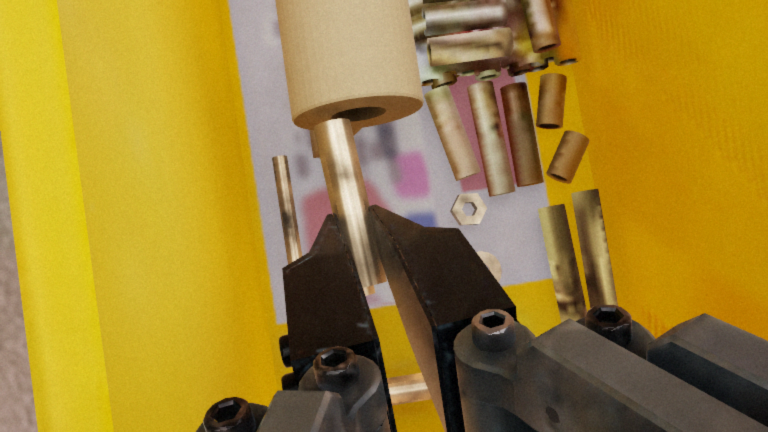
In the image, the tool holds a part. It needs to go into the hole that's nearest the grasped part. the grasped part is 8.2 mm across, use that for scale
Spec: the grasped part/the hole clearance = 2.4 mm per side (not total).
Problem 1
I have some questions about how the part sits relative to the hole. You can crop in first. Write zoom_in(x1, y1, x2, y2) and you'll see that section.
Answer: zoom_in(190, 40, 420, 270)
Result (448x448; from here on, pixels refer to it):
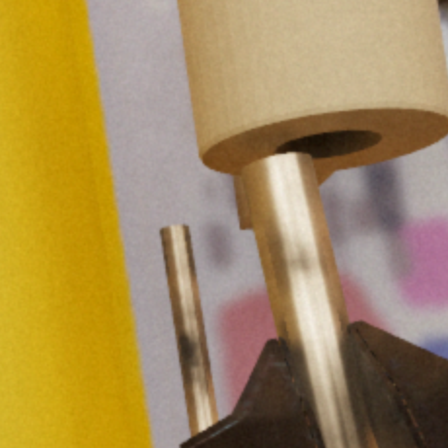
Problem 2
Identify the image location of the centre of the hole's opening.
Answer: (328,145)
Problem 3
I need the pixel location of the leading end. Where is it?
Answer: (275,164)
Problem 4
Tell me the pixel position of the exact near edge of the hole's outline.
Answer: (327,131)
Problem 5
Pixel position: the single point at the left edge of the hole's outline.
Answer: (273,153)
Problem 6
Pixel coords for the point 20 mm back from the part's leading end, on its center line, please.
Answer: (314,332)
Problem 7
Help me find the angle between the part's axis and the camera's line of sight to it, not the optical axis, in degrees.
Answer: 77
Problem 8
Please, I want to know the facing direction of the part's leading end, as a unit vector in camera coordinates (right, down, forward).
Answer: [-0.23, -0.97, 0.07]
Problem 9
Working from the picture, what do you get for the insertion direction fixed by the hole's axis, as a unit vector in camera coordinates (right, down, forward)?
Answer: [-0.15, -0.99, 0.06]
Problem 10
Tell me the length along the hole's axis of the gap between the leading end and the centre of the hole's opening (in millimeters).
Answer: 2.4
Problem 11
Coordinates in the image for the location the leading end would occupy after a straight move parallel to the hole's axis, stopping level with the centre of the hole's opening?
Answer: (272,143)
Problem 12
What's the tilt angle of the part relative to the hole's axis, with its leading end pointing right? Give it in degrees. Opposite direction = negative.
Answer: -5
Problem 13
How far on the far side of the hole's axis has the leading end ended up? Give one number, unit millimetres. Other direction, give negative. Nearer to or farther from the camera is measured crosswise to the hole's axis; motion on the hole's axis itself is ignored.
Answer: -4.6
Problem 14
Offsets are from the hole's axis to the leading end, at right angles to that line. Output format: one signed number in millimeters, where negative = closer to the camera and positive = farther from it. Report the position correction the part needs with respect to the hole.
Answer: 4.6
